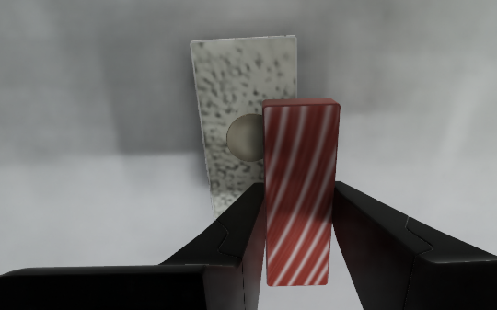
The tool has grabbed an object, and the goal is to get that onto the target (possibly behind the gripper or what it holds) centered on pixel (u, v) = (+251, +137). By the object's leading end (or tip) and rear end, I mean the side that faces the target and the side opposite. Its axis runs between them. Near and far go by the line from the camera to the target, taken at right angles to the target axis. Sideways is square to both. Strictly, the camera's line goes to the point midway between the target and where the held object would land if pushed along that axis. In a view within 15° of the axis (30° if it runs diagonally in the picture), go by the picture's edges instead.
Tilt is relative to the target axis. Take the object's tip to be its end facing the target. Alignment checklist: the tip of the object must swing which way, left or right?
left
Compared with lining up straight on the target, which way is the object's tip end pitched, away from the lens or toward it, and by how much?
Away from the lens, 5°
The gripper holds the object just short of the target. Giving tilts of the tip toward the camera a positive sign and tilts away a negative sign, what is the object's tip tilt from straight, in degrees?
-5°
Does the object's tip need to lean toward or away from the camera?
It needs to lean toward the camera.
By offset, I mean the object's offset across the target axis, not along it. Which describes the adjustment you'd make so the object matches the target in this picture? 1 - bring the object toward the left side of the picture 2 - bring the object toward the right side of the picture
1
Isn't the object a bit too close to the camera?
No
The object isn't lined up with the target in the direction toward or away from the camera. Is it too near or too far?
Too far
